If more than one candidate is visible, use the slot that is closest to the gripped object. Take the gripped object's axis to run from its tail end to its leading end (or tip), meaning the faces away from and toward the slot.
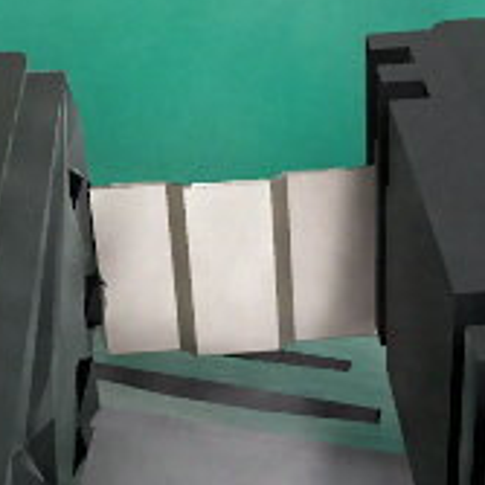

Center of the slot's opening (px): (229, 394)
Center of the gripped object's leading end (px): (250, 340)
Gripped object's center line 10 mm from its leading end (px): (239, 177)
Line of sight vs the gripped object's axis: 62°
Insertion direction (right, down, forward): [-0.18, 0.97, 0.13]
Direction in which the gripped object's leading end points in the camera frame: [0.06, 0.91, 0.40]
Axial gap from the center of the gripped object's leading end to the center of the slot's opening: 3.5 mm
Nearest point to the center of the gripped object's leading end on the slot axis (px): (240, 336)
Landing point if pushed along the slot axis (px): (239, 397)
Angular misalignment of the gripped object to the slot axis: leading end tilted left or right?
Right
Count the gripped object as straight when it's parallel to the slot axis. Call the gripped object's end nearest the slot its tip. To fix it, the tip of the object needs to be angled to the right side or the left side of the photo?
It needs to be angled to the left side.
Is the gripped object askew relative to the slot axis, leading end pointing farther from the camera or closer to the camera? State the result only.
Farther
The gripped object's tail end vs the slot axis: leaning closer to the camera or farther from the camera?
Closer
